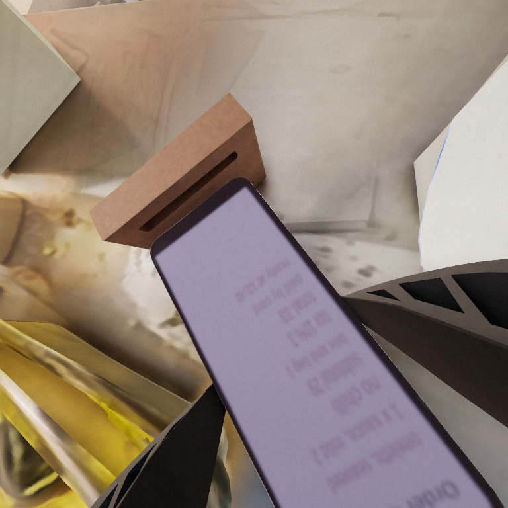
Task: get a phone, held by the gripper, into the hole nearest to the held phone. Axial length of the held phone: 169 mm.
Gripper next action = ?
Tilt the phone's rear end 2° away from the camera, pivoting on its leading end. Move the phone 3 mm right. Then slide it straight in.

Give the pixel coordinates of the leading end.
(194, 211)

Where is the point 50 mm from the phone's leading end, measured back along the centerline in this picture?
(237, 281)

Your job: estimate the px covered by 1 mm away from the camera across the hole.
1.1

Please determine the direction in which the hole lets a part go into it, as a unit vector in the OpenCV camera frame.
[-0.56, -0.80, 0.22]

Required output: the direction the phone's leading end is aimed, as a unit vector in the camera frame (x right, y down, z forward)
[-0.55, -0.80, 0.26]

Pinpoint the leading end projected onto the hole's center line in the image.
(198, 209)

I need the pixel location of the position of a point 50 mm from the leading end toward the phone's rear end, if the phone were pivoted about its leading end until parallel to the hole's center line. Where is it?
(238, 281)

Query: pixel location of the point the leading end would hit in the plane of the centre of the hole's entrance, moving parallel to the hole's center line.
(184, 197)

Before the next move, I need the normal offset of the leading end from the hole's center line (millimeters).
3 mm
